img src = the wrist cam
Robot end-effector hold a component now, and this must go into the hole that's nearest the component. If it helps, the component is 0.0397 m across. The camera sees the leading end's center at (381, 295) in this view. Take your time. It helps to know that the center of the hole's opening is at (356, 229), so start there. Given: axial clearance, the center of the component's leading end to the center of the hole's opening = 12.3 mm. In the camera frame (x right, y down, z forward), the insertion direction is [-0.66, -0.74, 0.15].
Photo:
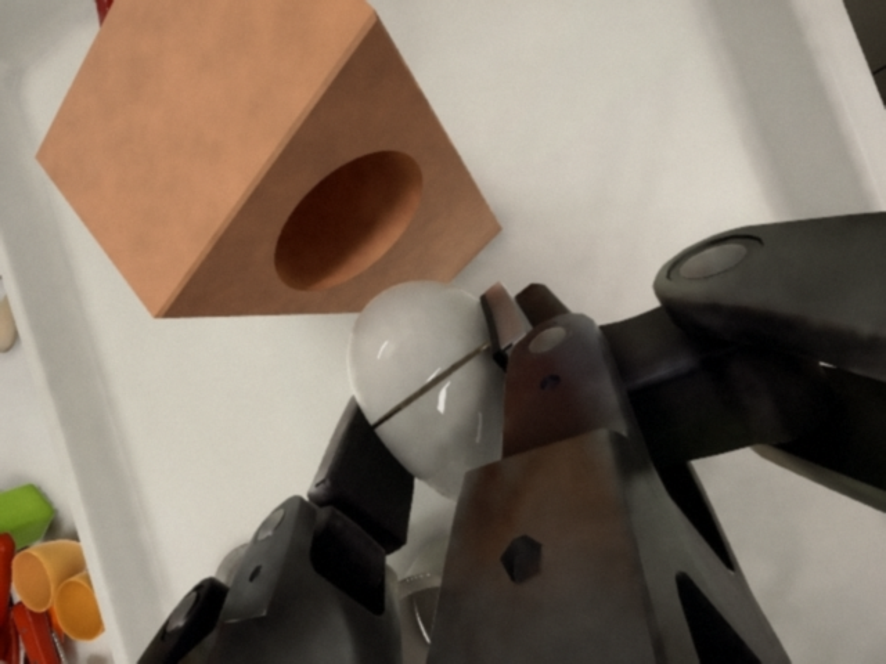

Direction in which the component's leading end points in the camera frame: [-0.59, -0.80, 0.10]
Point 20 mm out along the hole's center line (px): (412, 292)

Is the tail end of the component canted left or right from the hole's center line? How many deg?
Left, 6°

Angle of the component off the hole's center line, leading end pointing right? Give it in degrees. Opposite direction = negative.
6
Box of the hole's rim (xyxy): [274, 150, 422, 291]

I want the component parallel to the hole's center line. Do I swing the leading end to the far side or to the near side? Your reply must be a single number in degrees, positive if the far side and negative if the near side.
3

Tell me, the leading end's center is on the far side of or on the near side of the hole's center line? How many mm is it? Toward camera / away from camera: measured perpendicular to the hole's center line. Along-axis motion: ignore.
Far side, 10.3 mm
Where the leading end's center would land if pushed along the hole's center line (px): (351, 261)
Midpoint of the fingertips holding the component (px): (444, 360)
